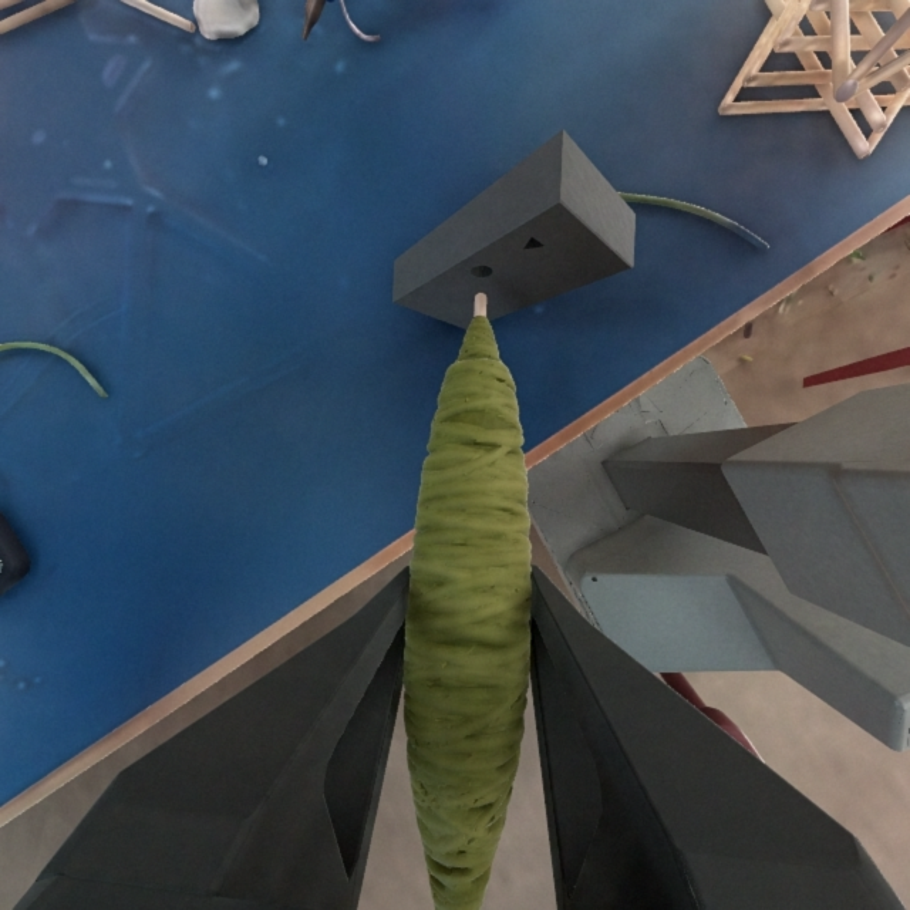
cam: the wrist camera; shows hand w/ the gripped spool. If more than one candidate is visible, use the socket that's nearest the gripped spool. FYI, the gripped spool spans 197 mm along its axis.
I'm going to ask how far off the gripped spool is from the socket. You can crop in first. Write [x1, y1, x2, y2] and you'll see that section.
[400, 250, 580, 430]
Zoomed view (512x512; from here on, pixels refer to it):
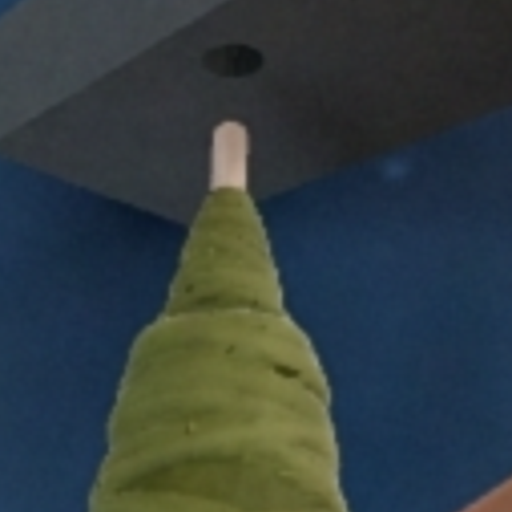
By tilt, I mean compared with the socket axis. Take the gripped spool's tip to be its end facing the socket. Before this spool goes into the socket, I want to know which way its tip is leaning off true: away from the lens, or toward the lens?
Away from the lens
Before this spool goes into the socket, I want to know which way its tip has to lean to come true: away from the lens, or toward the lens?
Toward the lens
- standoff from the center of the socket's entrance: 10.6 mm
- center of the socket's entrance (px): [232, 61]
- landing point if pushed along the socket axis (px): [233, 48]
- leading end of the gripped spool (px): [230, 131]
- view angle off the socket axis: 61.7 degrees
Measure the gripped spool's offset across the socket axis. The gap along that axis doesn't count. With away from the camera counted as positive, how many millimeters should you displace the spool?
3.0 mm
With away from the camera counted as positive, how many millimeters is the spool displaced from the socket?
-3.0 mm
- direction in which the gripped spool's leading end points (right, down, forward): [0.05, -0.97, 0.23]
